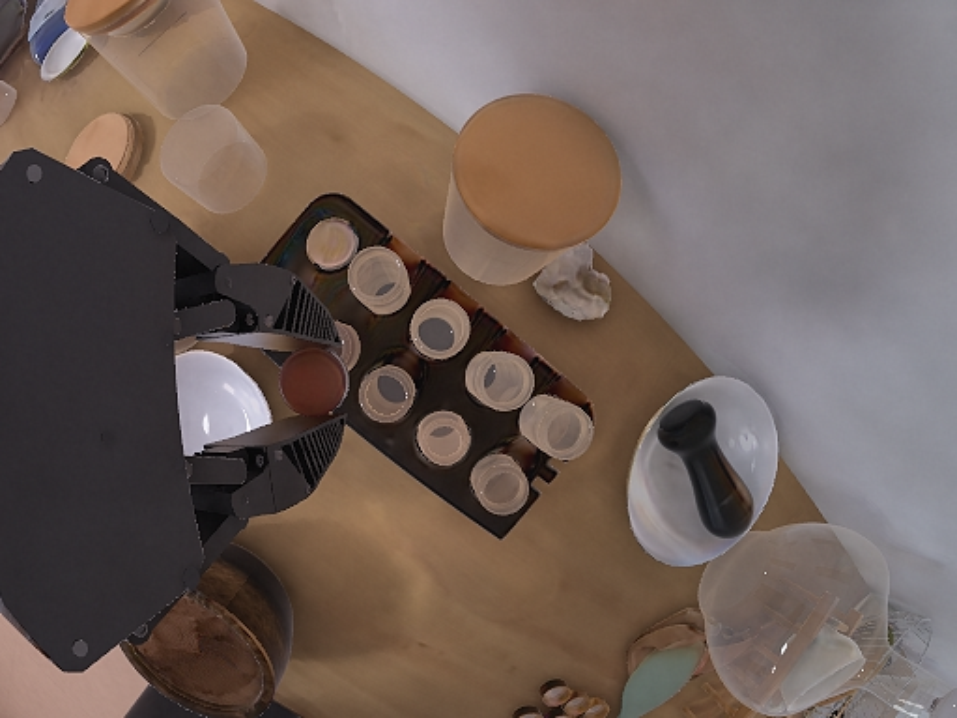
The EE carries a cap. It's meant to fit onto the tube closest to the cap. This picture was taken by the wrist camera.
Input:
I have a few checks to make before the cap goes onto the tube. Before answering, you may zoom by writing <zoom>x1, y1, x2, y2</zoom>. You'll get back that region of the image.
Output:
<zoom>200, 270, 390, 460</zoom>
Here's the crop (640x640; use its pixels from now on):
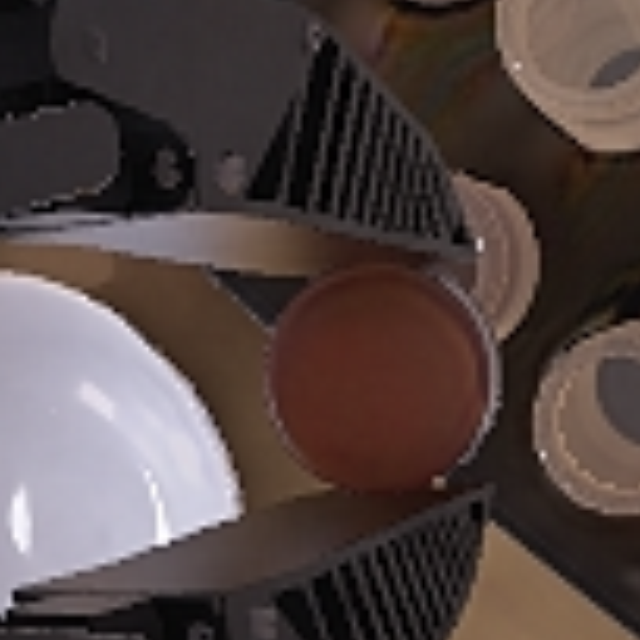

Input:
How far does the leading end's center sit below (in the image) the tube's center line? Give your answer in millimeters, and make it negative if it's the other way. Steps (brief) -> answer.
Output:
Leading end at (390, 373), tube at (406, 260)
Gap along the axis ≈ 14.6 mm
Pushed straight on, it lands at (415, 367)
Its miss has a component of 106.8 px down in the image
Scale that way ≈ 6.93 px/mm
Offset = 106.8 / 6.93 = 15.4 mm
So: 15.4
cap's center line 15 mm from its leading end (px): (374, 379)
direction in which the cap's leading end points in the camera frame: [-0.24, 0.00, 0.97]
